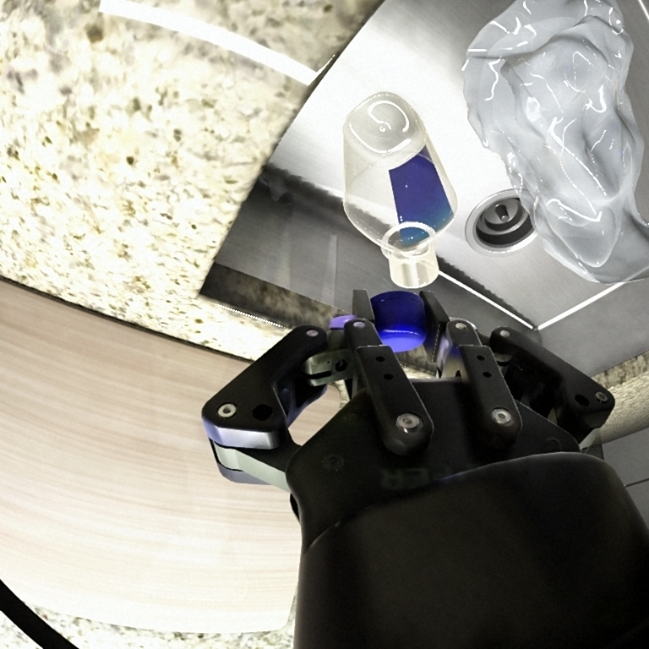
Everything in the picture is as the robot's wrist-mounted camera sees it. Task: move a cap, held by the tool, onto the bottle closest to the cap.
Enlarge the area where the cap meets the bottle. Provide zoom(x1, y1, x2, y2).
zoom(310, 230, 470, 390)
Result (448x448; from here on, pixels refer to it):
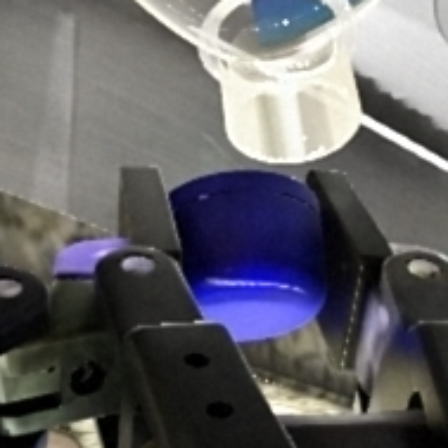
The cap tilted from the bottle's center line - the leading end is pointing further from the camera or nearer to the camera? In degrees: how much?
4 deg nearer
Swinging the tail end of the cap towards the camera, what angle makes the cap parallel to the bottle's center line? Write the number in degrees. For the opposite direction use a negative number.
4
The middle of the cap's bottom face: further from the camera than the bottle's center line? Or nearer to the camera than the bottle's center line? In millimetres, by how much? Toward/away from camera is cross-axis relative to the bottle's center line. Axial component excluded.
5.1 mm further
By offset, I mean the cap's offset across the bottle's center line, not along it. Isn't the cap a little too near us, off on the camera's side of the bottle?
No
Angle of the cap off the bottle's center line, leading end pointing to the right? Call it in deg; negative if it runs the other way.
0
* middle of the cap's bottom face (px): [236, 213]
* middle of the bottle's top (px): [294, 121]
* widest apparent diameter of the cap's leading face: 165 px
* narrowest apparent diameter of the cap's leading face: 82 px
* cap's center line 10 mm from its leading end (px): [240, 263]
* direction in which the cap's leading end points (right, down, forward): [0.02, -0.89, 0.45]
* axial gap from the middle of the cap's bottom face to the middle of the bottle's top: 15.2 mm
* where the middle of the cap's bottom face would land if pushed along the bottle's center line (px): [229, 147]
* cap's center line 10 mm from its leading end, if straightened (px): [240, 261]
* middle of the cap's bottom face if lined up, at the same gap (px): [304, 189]
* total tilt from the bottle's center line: 4 deg
